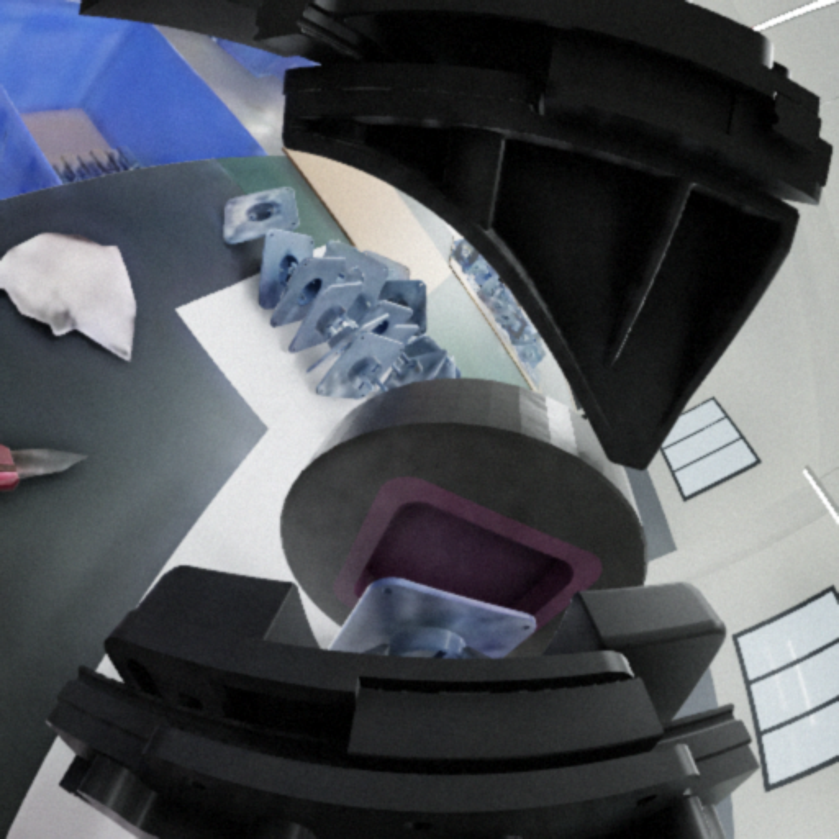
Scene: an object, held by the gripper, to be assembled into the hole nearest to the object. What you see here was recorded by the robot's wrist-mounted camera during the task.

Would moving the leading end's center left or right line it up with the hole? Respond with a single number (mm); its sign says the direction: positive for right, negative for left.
+6.6
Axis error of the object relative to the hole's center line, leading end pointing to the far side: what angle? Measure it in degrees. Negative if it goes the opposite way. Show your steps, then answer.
If it were straight, the object would be seen about 60° from end-on
It's seen about 59° from end-on
Its back end leans 60 - 59 = 1° to the near side, so its leading end points to the far side
Answer: +1
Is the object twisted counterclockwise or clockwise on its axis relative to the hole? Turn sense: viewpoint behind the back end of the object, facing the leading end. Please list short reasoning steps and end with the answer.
Across its leading end, its midline runs from [346, 618] to [497, 656]
Matched to the hole, that would run from [345, 620] to [499, 655]
So it's rolled about 2° clockwise
Answer: Clockwise
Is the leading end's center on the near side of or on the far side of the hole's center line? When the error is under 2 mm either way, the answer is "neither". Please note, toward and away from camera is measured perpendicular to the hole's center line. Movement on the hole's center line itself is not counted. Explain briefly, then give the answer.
Leading end at [426, 641], hole at [455, 588]
Gap along the axis ≈ 13.8 mm
Pushed straight in, it lands at [433, 613]
Its miss has a component of 28.3 px to the far side
Scale that way ≈ 1.44 px/mm
Offset = 28.3 / 1.44 = 19.7 mm
Answer: Far side
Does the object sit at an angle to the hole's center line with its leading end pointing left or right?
Left
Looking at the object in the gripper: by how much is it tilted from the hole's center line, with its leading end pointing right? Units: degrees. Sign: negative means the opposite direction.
-10
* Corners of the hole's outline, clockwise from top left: [405, 492], [584, 569], [489, 650], [348, 596]
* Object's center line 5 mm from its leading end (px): [426, 651]
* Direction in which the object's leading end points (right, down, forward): [0.03, -0.48, 0.88]
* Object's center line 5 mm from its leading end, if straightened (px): [424, 651]
